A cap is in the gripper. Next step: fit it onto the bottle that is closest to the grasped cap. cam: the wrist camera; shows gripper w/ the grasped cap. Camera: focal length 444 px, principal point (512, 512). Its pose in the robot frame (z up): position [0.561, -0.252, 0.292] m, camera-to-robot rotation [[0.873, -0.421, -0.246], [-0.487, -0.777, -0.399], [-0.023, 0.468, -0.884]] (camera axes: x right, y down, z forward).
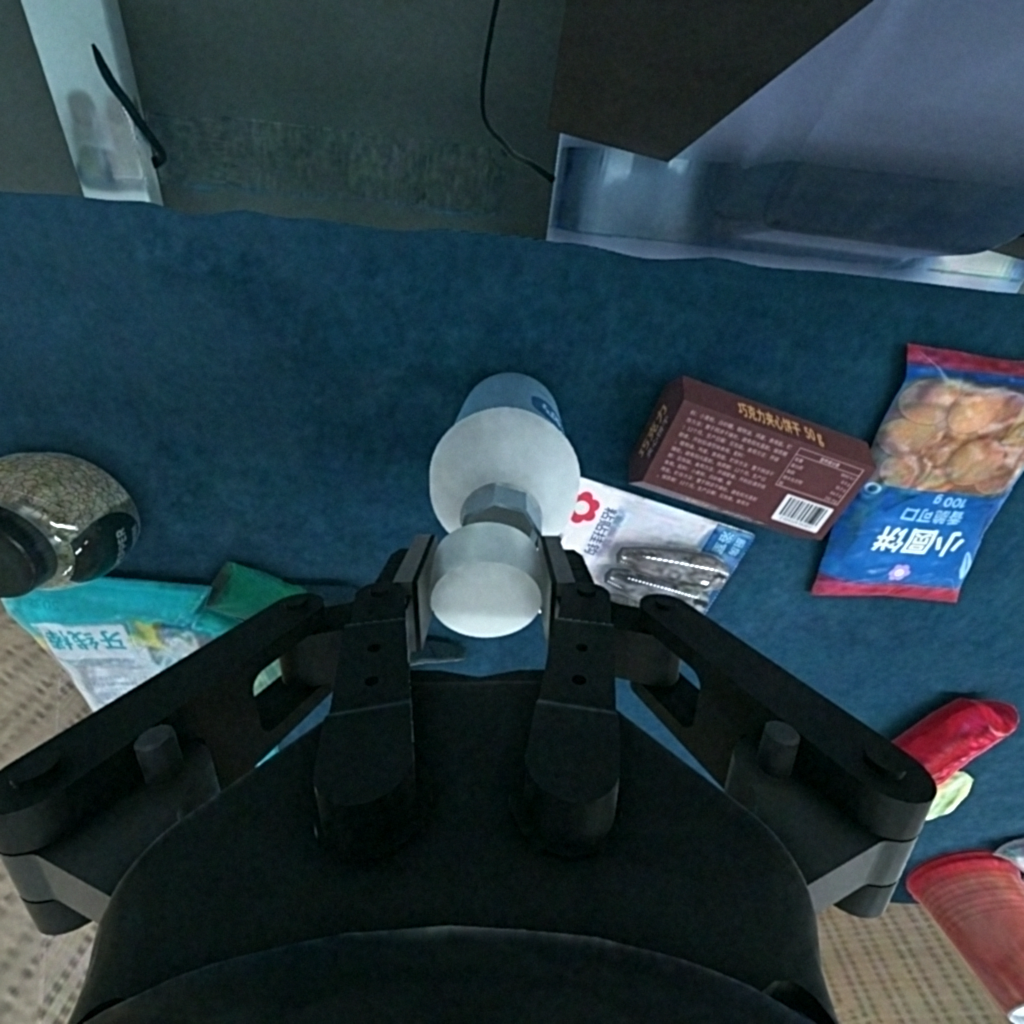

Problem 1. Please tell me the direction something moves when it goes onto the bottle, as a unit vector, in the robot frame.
[0.00, 0.00, -1.00]
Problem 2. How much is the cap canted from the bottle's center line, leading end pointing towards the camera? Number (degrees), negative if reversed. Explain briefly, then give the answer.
If it were straight, the cap would be seen about 35° from end-on
It's seen about 43° from end-on
Its rear end leans 43 - 35 = 8° further from the camera, so its leading end points nearer to the camera
So: 8
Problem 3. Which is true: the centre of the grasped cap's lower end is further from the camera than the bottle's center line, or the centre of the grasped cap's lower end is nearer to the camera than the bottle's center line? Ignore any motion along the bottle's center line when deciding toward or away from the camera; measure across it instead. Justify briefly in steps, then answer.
Leading end at (487, 563), bottle at (499, 539)
Gap along the axis ≈ 10.4 mm
Pushed straight on, it lands at (489, 547)
Its miss has a component of 8.9 px further from the camera
Scale that way ≈ 2.36 px/mm
Offset = 8.9 / 2.36 = 3.8 mm
So: Further
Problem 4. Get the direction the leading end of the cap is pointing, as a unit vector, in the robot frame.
[0.02, 0.16, -0.99]
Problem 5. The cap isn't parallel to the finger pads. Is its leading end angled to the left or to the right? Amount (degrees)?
Left, 1°
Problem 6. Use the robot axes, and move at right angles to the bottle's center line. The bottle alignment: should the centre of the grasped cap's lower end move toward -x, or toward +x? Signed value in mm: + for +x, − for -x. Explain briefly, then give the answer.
Move to the right ≈ 3.2 mm, along [0.81, -0.58, 0.00]
Move further from the camera ≈ -3.8 mm, along [-0.58, -0.81, 0.00]
x: 3.2 × 0.81 + -3.8 × -0.58 = 4.8 mm
So: 4.8
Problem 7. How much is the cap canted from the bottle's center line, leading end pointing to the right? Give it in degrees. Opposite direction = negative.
-4
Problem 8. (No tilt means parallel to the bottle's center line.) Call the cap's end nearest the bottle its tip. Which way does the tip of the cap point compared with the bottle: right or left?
Left
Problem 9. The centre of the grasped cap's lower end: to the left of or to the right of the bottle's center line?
Left
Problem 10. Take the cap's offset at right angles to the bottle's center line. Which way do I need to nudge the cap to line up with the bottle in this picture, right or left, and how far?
Right, 3.2 mm
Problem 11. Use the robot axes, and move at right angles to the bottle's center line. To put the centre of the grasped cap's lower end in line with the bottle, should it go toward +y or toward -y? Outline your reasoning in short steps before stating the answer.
Move to the right ≈ 3.2 mm, along [0.81, -0.58, 0.00]
Move further from the camera ≈ -3.8 mm, along [-0.58, -0.81, 0.00]
y: 3.2 × -0.58 + -3.8 × -0.81 = 1.2 mm
So: +y
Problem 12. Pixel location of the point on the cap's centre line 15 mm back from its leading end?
(486, 596)
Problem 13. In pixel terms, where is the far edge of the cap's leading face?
(482, 599)
